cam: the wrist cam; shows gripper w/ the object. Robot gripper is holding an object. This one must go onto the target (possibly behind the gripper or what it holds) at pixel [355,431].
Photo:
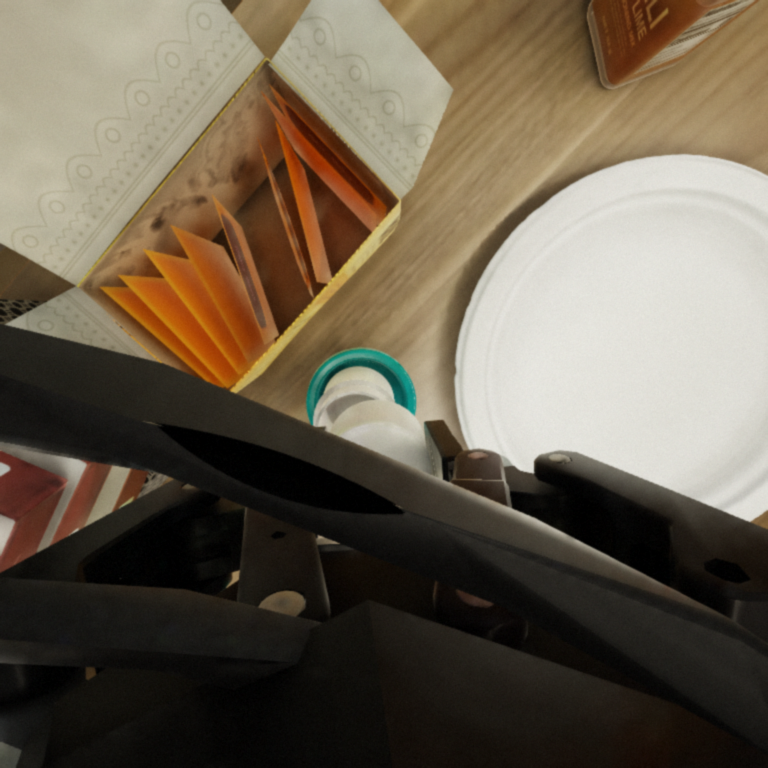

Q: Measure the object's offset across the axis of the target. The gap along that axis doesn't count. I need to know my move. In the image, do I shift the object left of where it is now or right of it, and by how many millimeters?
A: Left of it, 7 mm

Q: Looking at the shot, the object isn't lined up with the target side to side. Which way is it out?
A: Right

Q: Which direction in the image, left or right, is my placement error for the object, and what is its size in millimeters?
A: Right, 7 mm

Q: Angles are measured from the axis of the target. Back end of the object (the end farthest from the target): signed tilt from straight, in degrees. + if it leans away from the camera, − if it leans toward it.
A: 7°

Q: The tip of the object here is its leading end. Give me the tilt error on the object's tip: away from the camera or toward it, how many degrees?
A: Toward the camera, 7°

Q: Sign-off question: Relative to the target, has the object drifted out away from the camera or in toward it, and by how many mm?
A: Out away from the camera, 1 mm
